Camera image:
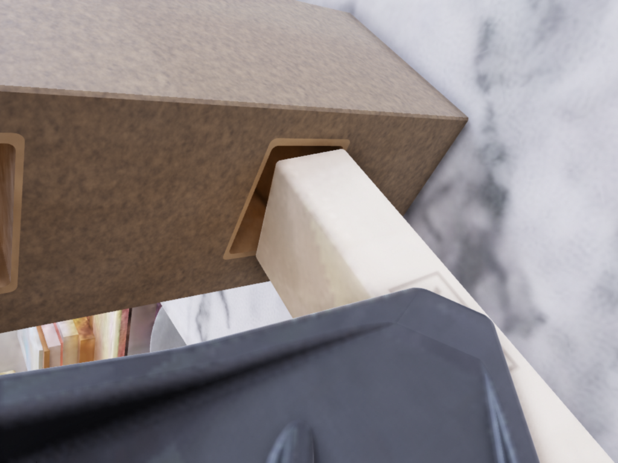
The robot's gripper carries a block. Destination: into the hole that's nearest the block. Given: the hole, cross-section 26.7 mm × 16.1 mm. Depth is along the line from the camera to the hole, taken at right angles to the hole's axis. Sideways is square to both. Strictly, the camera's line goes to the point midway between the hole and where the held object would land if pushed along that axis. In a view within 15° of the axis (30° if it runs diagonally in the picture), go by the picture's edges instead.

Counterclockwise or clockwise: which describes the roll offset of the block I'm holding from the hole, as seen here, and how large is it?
Counterclockwise, 11°.
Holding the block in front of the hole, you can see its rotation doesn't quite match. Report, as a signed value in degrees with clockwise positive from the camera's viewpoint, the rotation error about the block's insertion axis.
-11 degrees
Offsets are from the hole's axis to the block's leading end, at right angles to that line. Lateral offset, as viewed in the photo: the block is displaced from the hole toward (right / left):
Right
